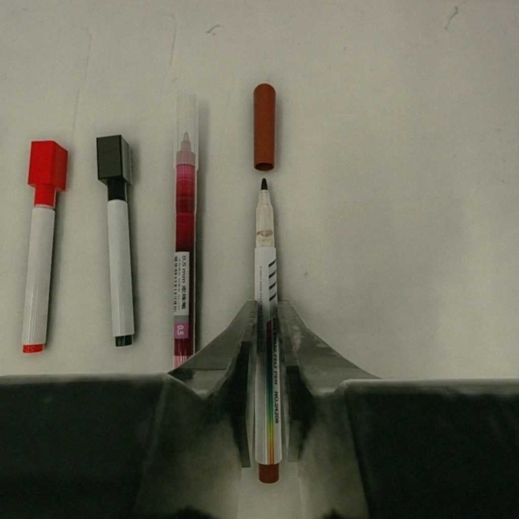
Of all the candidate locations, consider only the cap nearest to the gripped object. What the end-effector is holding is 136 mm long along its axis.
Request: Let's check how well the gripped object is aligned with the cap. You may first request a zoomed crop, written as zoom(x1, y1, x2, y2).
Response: zoom(210, 130, 310, 230)
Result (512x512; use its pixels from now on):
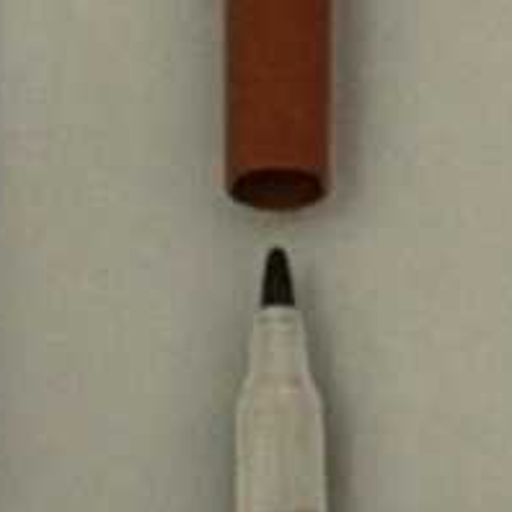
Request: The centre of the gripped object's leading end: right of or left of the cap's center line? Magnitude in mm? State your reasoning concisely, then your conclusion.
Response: Leading end at (276, 247), cap at (277, 190)
Gap along the axis ≈ 5.7 mm
Pushed straight in, it lands at (277, 192)
Its miss has a component of 0.7 px left
Scale that way ≈ 10.06 px/mm
Offset = 0.7 / 10.06 = 0.1 mm
Answer: left, 0.1 mm
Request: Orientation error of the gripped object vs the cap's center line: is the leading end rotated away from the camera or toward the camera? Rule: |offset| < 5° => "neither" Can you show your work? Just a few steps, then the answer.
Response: If it were straight, the gripped object would be seen about 68° from end-on
It's seen about 65° from end-on
Its rear end leans 68 - 65 = 3° toward the camera, so its leading end points away from the camera
Answer: neither
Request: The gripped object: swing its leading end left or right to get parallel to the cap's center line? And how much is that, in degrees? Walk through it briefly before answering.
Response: Leading end at (276, 247)
20 mm back along its center line: (279, 440)
If it were straight, that would be at (275, 443)
The difference has a component of 3.8 px right
At about 10.31 px/mm, that's 3.8 / 10.31 = 0.4 mm
Its rear end leans asin(0.4 / 20) = 1° that way, so its leading end points left
Answer: right, 1°
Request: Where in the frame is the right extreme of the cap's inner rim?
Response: (324, 190)
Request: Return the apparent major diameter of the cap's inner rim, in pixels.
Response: 92 px
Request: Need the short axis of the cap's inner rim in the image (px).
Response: 40 px
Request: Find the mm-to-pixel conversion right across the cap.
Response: 10.1
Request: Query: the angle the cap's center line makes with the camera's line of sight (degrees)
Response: 66°
